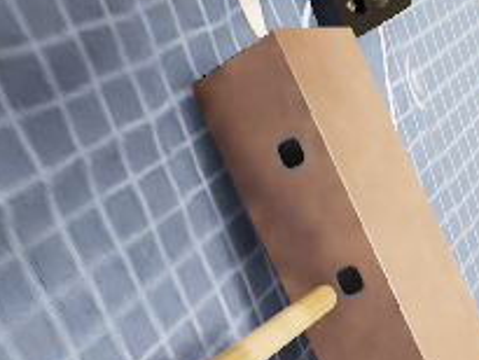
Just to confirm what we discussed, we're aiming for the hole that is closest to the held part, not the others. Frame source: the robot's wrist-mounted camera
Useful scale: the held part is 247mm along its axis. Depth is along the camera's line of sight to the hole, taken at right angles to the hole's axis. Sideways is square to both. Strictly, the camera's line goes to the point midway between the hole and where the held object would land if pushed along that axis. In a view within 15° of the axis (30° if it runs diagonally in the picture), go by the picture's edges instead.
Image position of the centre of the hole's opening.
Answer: (350, 280)
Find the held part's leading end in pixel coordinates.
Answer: (327, 295)
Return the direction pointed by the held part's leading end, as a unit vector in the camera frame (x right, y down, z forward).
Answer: [0.27, -0.26, 0.93]
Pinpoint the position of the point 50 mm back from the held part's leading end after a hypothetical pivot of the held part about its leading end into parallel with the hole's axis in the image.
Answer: (214, 357)
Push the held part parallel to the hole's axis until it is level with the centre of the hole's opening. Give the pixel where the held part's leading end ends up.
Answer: (345, 285)
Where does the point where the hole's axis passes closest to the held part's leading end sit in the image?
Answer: (331, 291)
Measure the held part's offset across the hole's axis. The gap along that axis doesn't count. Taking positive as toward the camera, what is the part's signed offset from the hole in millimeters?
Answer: -2.0 mm
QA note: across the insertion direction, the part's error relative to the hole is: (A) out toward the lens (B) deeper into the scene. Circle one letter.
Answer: B
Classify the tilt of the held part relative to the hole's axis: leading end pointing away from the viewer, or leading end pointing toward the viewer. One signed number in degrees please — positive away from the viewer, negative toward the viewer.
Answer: 9.7
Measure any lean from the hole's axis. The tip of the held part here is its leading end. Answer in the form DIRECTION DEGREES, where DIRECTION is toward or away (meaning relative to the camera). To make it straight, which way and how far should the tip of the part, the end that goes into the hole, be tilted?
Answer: toward 9.7
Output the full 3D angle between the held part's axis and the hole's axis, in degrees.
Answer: 10.2°
